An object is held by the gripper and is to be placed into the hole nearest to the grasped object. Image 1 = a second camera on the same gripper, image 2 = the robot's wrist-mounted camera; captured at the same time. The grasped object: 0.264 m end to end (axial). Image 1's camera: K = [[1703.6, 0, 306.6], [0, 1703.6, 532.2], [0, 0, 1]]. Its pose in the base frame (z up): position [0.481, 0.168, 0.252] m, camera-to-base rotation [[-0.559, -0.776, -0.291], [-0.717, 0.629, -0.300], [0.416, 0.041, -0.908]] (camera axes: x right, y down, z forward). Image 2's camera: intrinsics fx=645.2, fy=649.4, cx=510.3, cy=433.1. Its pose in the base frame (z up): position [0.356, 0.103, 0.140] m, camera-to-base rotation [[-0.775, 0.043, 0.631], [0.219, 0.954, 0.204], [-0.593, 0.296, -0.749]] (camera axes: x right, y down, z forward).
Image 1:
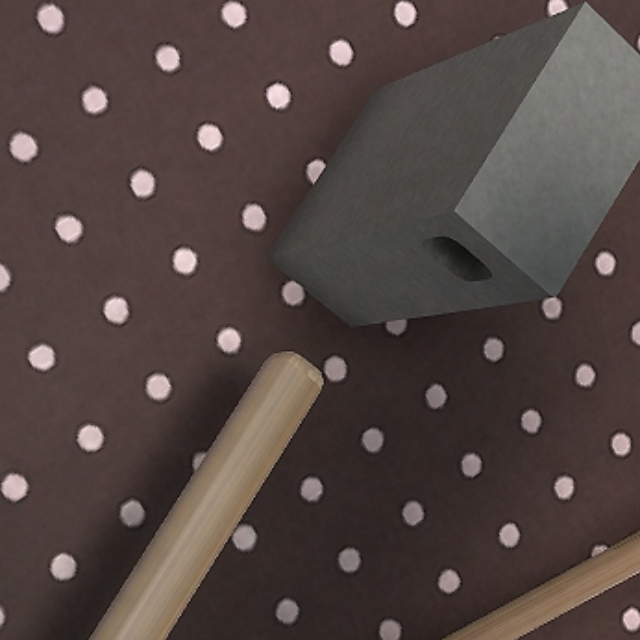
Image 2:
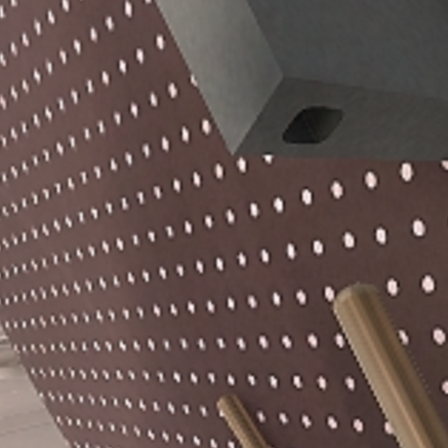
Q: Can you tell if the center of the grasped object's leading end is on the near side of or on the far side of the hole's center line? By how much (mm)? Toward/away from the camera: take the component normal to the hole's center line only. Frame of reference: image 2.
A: far side, 7.3 mm
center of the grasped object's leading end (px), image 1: [301, 361]
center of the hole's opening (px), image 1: [456, 259]
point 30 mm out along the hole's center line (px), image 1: [328, 465]
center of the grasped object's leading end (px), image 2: [350, 290]
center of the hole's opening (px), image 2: [313, 126]
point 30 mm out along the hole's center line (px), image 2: [403, 310]
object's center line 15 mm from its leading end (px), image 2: [393, 375]
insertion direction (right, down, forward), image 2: [-0.44, -0.90, -0.01]
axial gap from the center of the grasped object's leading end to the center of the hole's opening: 21.8 mm
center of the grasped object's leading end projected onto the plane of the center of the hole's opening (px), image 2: [289, 164]
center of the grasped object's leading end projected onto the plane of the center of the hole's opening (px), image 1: [397, 211]
